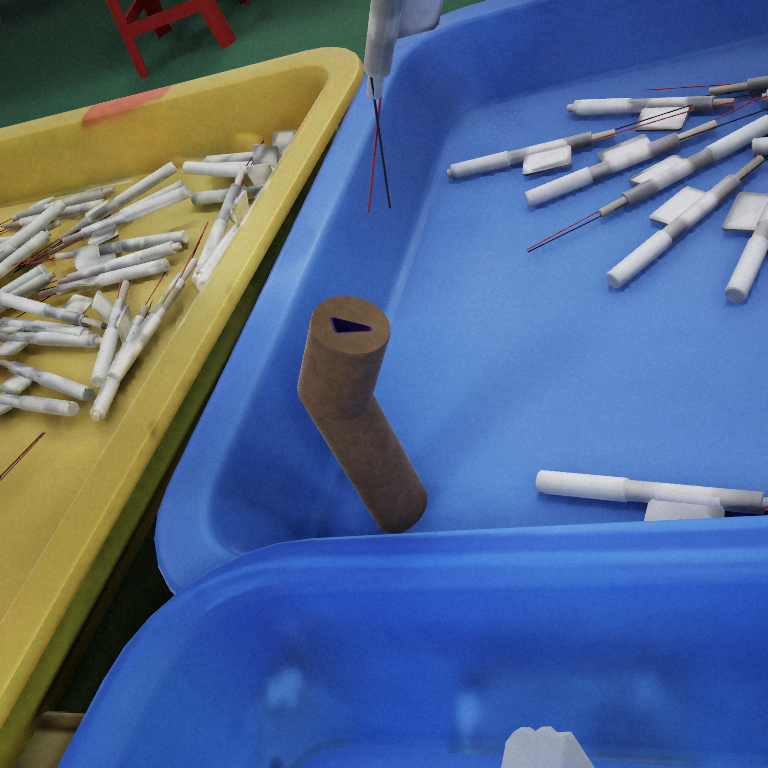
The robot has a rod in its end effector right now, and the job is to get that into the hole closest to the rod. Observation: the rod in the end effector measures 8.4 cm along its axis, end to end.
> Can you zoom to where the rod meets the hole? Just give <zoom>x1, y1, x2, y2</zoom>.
<zoom>180, 0, 550, 370</zoom>
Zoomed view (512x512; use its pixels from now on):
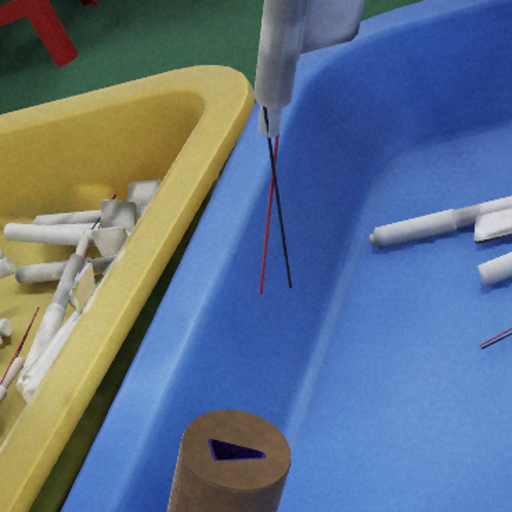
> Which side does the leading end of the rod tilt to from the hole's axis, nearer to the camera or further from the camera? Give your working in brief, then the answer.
Leading end at [275, 291]
30 mm back along its center line: [302, 115]
If it were straight, that would be at [325, 86]
The difference has a component of 28.8 px nearer to the camera
At about 4.7 px/mm, that's 28.8 / 4.7 = 6.1 mm
Its back end leans asin(6.1 / 30) = 12° that way, so its leading end points further from the camera
Answer: Further
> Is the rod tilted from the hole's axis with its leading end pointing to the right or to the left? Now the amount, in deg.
Right, 3 degrees
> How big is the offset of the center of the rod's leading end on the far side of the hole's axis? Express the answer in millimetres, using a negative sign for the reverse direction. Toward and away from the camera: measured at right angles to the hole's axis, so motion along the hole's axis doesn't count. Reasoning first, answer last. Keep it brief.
Leading end at [275, 291], hole at [237, 448]
Gap along the axis ≈ 26.7 mm
Pushed straight in, it lands at [240, 434]
Its miss has a component of 14.4 px further from the camera
Scale that way ≈ 4.87 px/mm
Offset = 14.4 / 4.87 = 3.0 mm
Answer: +3.0
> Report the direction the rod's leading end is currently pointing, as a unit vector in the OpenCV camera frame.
[-0.10, 0.50, 0.86]
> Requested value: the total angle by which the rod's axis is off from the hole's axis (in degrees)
12 degrees
